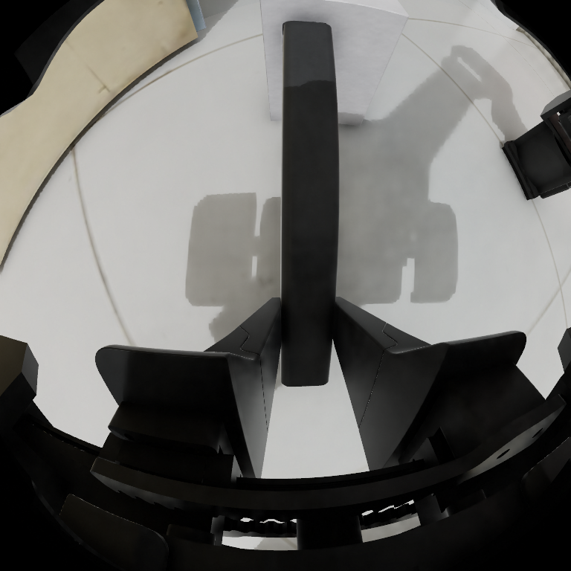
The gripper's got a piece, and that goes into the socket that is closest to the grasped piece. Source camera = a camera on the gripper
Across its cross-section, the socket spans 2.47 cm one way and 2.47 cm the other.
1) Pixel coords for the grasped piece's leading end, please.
(306, 35)

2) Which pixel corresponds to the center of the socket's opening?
(305, 39)

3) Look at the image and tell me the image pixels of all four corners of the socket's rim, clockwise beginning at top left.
(281, 20), (332, 23), (326, 57), (281, 55)

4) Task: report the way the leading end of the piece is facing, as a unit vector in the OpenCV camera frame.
[0.01, -0.97, -0.23]

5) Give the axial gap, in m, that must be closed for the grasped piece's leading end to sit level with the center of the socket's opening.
0.0046 m

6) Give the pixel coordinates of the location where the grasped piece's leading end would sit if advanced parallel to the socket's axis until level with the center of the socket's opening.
(305, 31)

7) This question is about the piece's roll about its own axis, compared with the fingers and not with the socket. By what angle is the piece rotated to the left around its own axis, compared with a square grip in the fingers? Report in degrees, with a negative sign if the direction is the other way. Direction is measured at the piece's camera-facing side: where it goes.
-1.7

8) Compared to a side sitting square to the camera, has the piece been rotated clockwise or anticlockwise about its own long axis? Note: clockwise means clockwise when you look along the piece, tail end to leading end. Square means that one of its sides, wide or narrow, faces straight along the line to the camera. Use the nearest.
Clockwise

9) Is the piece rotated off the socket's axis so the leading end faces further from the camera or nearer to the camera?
Nearer

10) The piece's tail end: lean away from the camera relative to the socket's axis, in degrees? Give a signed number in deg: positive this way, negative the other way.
14.8

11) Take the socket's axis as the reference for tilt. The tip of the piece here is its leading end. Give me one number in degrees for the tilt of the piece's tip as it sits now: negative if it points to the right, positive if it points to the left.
-1.5°

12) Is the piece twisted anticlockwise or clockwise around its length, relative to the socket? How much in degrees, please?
Clockwise, 2.5°

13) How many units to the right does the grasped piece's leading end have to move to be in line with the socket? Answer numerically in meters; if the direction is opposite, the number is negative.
-0.0005

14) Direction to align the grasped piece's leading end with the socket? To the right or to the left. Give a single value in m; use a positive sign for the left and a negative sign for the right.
0.0005

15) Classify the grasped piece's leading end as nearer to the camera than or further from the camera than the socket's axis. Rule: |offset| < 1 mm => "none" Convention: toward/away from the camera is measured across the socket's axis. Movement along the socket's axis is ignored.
Nearer

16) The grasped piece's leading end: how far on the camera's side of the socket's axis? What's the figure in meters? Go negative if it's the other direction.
0.0056
